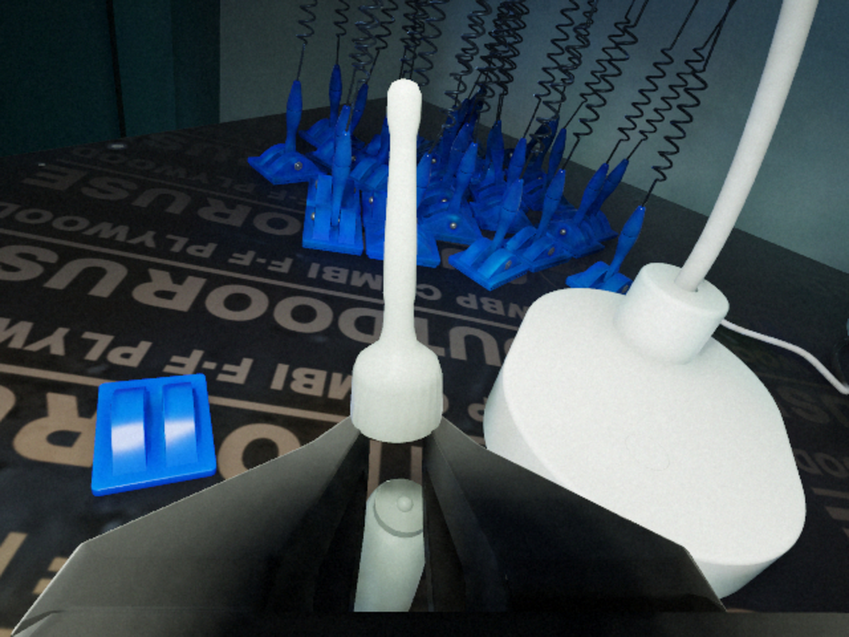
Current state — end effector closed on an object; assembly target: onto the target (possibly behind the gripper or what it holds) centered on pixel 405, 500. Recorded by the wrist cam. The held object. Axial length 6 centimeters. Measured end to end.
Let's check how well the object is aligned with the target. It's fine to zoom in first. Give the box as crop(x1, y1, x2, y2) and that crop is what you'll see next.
crop(210, 240, 560, 590)
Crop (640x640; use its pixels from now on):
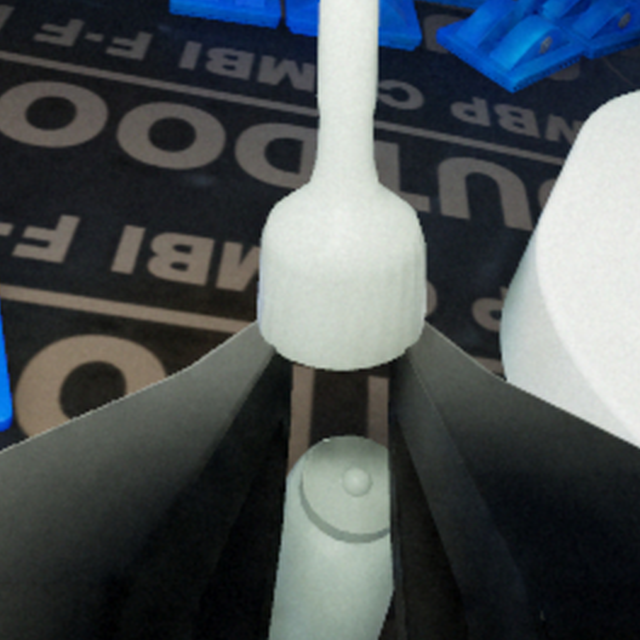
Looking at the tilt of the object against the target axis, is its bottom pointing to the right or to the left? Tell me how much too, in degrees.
13° right
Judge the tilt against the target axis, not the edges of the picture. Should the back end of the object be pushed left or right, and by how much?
Right, 13°
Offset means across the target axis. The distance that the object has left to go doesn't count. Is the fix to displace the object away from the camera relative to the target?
No
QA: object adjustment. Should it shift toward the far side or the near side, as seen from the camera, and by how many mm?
Near side, 0.7 mm
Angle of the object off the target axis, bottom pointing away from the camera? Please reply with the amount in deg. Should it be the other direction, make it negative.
-10
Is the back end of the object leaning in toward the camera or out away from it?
away
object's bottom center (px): (341, 318)
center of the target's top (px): (358, 474)
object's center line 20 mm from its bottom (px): (345, 152)
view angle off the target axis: 36°
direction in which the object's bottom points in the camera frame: [-0.04, 0.91, 0.41]
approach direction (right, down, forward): [-0.24, 0.78, 0.58]
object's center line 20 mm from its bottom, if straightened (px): (383, 179)
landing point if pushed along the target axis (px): (301, 449)
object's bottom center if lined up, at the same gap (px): (406, 346)
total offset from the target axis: 7.7 mm
